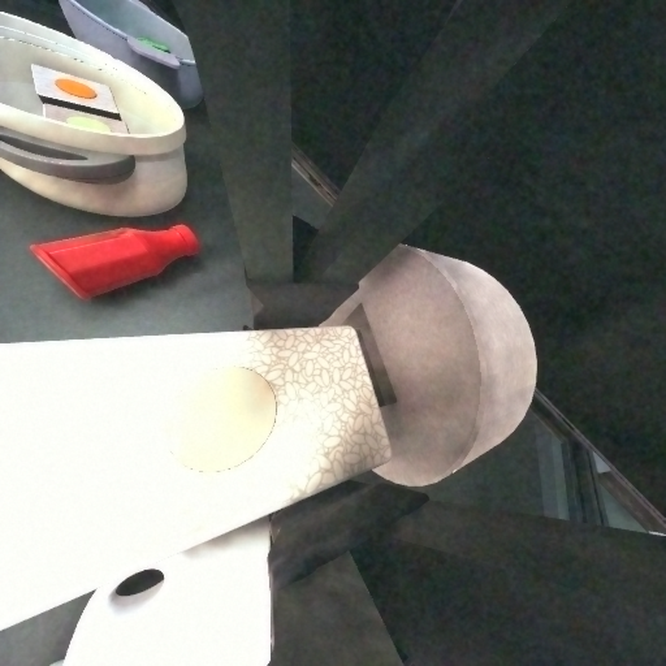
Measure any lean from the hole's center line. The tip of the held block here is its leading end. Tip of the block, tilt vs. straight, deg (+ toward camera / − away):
5°
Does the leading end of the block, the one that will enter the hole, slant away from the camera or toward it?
toward
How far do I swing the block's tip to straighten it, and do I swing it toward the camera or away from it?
5°, away from the camera
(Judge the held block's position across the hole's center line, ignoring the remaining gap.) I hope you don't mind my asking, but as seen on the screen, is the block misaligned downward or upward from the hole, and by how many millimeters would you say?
Downward, 10.9 mm
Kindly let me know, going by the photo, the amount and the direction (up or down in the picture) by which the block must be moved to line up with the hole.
Up, 10.9 mm
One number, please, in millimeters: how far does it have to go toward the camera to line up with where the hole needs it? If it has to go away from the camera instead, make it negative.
-10.5 mm
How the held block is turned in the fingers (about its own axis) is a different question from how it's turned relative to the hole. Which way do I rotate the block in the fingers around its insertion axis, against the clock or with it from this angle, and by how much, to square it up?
Against the clock, 2°
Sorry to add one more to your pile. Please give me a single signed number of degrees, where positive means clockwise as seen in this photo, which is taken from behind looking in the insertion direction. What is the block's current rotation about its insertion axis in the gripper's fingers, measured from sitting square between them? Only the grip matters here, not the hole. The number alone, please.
2
